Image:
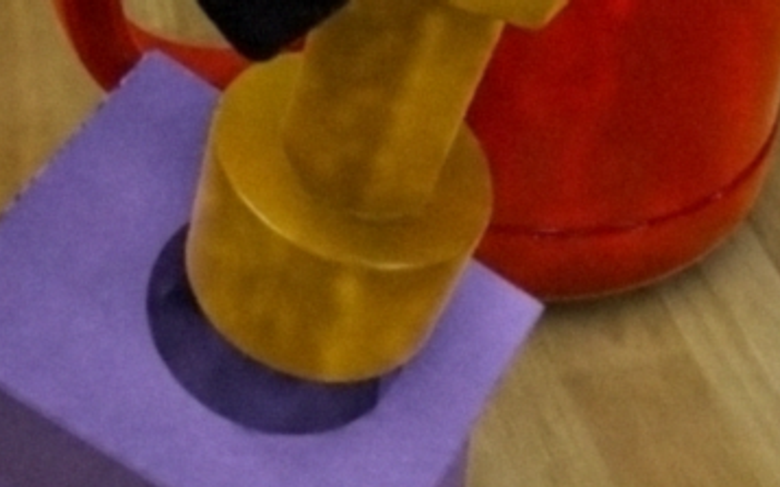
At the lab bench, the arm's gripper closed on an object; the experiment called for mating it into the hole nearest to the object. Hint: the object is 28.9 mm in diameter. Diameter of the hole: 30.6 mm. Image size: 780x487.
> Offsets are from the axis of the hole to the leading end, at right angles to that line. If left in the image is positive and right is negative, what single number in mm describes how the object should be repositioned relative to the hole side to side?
+2.1 mm
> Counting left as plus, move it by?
2.1 mm
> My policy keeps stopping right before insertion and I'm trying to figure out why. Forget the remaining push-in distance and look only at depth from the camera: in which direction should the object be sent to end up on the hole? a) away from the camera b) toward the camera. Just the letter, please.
b
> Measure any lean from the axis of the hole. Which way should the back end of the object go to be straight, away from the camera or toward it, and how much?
Toward the camera, 9 degrees.
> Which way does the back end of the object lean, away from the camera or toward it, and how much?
Away from the camera, 9 degrees.
